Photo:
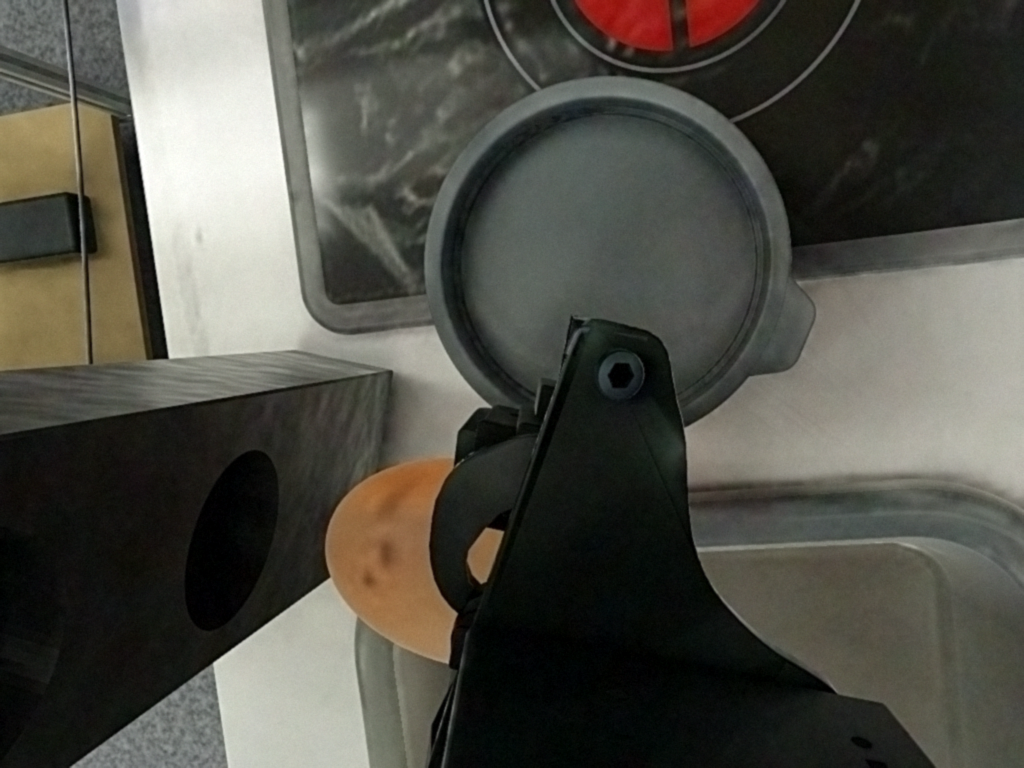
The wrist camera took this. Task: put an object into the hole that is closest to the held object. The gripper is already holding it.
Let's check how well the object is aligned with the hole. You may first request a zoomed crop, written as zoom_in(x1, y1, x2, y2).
zoom_in(140, 248, 660, 768)
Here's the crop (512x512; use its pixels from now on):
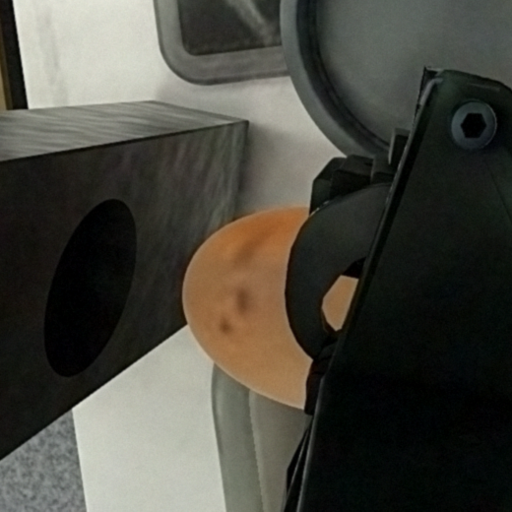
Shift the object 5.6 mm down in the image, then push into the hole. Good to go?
Not yet. Tilt the object's rear end 13° towards the camera, pivoting on its leading end. Then make that move, and guide it straight in.
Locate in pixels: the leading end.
(185, 277)
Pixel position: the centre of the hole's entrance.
(94, 286)
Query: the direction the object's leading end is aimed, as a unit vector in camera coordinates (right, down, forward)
[-0.97, -0.22, -0.04]
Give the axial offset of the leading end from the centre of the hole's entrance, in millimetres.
16.5
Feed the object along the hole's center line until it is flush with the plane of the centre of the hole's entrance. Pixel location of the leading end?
(103, 257)
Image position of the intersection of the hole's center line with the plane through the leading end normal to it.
(176, 307)
